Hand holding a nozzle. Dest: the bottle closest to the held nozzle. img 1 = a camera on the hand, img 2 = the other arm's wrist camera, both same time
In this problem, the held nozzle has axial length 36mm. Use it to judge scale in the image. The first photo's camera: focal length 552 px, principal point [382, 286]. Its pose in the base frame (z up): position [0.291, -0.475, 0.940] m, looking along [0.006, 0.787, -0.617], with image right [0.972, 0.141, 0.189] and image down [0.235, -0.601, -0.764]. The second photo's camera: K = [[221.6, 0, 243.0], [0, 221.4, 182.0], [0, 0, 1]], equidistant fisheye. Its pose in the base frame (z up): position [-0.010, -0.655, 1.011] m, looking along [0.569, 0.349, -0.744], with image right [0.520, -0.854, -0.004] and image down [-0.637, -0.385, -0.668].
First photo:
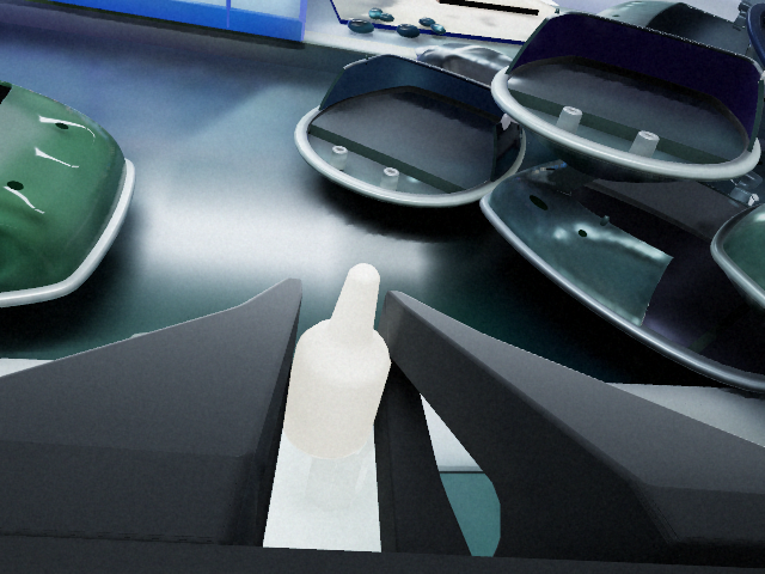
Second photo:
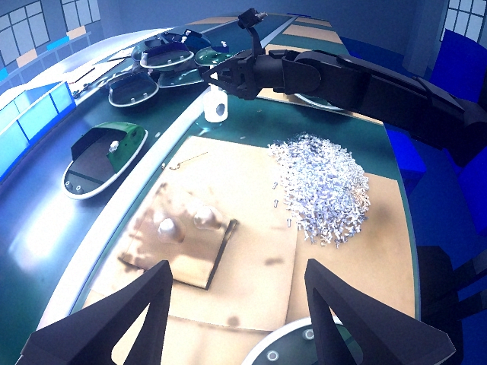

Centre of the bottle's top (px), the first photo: [342, 434]
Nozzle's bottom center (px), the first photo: [327, 420]
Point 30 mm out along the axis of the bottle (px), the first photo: [369, 321]
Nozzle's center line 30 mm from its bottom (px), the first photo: [352, 298]
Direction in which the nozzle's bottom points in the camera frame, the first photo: [-0.19, 0.78, 0.59]
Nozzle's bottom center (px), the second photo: [213, 83]
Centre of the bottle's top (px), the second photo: [214, 84]
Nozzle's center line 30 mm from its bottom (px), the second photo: [211, 68]
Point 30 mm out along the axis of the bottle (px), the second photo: [213, 69]
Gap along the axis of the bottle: 3 mm
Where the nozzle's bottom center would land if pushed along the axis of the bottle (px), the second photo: [213, 84]
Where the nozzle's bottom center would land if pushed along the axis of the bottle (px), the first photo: [325, 431]

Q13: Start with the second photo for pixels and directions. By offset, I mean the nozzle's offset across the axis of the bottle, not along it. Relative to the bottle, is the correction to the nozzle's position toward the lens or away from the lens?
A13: Away from the lens

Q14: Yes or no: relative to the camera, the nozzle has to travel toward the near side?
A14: No

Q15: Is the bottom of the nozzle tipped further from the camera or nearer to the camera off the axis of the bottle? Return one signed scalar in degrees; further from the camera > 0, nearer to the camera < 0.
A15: -1.1

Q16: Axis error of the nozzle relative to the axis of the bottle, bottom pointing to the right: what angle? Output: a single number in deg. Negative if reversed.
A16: 1.2
